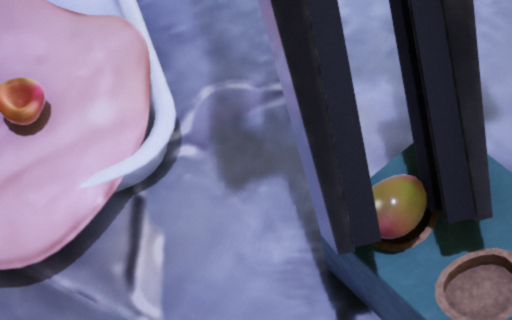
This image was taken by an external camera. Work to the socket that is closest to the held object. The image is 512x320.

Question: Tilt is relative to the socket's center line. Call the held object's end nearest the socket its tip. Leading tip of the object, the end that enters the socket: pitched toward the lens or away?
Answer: Away
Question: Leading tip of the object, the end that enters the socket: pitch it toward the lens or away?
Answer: Toward the lens
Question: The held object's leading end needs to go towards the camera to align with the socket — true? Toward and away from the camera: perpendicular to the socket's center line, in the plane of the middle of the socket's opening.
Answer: No
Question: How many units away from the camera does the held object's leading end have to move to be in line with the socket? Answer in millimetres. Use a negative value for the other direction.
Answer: 5.2
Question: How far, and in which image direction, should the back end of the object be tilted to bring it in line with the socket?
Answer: 8° to the right
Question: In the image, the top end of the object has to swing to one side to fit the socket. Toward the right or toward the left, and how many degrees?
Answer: Toward the right, 8°
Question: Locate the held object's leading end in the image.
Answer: (394, 209)
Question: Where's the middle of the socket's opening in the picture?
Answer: (398, 213)
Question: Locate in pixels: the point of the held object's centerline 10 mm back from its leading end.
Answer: (388, 193)
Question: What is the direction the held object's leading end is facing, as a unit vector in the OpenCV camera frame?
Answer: [0.29, 0.46, 0.84]
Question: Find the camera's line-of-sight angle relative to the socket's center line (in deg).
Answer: 31°
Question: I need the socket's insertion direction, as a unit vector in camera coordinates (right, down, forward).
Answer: [0.15, 0.56, 0.81]
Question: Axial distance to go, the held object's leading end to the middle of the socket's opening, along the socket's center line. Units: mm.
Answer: 11.0 mm
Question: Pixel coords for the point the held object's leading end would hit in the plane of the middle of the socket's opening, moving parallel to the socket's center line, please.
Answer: (396, 228)
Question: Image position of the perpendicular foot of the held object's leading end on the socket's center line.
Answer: (396, 193)
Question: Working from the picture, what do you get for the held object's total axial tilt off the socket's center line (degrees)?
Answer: 10°
